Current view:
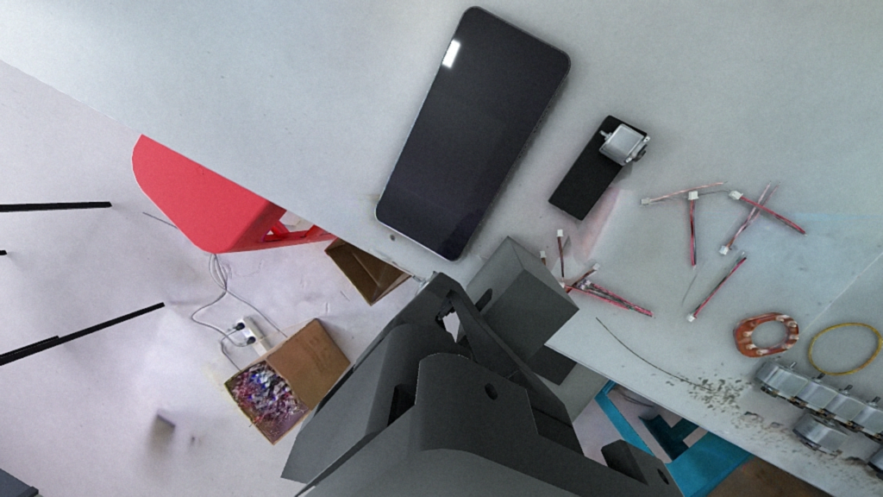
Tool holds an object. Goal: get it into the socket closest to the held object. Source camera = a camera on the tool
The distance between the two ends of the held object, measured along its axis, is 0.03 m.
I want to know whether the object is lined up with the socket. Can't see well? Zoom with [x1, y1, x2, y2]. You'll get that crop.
[400, 250, 540, 390]
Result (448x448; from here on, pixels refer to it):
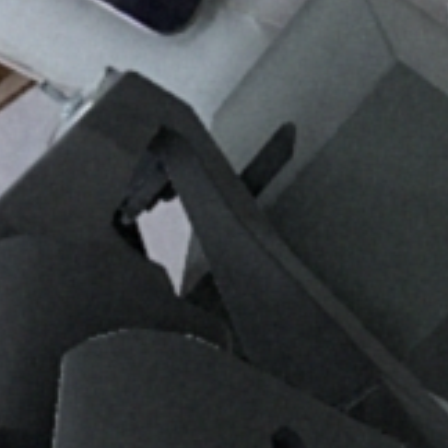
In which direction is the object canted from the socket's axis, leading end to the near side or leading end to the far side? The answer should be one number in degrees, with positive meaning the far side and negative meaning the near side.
7
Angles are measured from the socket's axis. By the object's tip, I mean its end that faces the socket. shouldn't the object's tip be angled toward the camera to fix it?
yes
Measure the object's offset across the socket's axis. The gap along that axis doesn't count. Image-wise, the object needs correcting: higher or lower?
Higher
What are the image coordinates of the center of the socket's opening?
[256, 174]
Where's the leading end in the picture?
[179, 183]
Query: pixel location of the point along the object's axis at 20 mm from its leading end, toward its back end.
[89, 118]
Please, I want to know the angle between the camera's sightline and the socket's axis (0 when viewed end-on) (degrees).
76
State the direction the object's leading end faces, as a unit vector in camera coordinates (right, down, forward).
[0.79, 0.60, 0.12]
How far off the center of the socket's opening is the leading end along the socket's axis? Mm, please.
10 mm
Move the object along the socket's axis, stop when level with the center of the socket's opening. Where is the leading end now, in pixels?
[226, 218]
